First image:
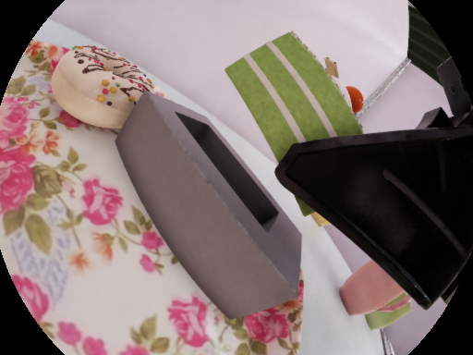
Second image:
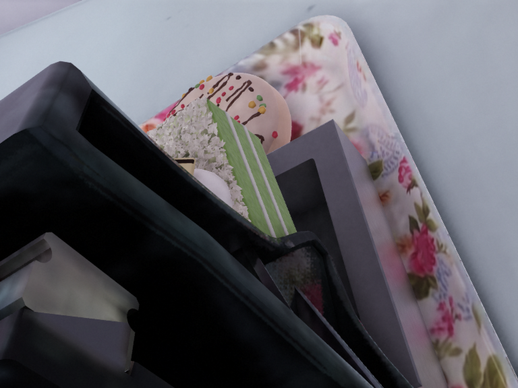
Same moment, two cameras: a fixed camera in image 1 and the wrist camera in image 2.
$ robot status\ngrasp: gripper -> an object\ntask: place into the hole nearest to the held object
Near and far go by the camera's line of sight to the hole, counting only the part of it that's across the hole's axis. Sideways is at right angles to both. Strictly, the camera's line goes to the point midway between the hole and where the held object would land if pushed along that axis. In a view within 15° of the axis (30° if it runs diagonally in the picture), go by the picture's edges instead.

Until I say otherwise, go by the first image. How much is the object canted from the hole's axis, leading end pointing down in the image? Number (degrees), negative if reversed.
-13
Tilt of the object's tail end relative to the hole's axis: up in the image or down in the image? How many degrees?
Down, 13°
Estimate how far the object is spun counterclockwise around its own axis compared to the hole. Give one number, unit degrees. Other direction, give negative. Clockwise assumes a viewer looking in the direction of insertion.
3
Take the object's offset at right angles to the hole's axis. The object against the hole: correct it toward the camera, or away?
away
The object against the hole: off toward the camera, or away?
toward the camera
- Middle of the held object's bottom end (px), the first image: (269, 139)
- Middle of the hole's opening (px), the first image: (230, 164)
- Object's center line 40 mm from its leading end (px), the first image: (349, 97)
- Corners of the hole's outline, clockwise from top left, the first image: (173, 111), (208, 124), (279, 212), (268, 234)
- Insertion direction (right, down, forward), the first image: [-0.71, 0.63, 0.32]
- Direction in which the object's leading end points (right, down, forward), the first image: [-0.83, 0.44, 0.34]
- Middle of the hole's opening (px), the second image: (293, 250)
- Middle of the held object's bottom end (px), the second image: (253, 240)
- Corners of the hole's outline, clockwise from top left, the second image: (242, 193), (313, 156), (361, 324), (270, 359)
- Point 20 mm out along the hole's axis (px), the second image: (262, 225)
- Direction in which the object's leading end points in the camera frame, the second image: [0.46, 0.27, 0.84]
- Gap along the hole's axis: 21.1 mm
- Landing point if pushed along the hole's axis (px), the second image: (287, 265)
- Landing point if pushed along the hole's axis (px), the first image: (233, 172)
